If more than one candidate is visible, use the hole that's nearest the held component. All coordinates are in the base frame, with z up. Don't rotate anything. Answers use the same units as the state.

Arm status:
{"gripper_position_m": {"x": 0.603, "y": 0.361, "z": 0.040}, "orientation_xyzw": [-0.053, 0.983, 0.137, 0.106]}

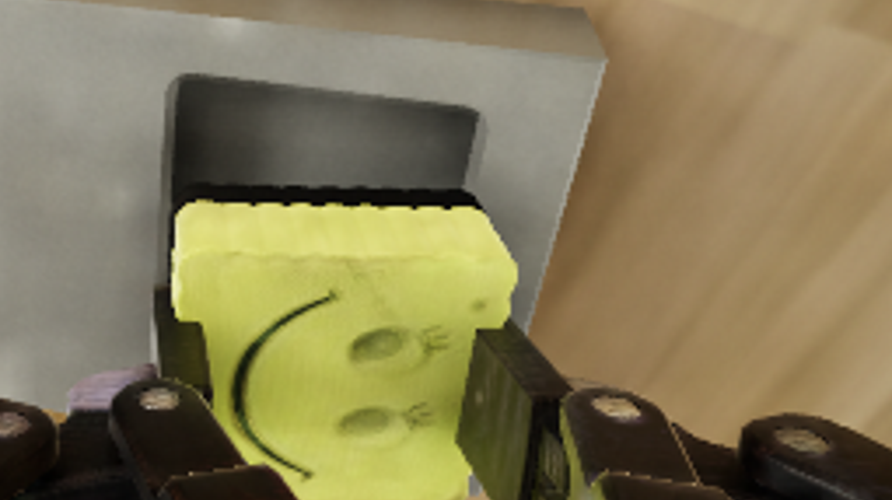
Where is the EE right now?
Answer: {"x": 0.603, "y": 0.361, "z": 0.040}
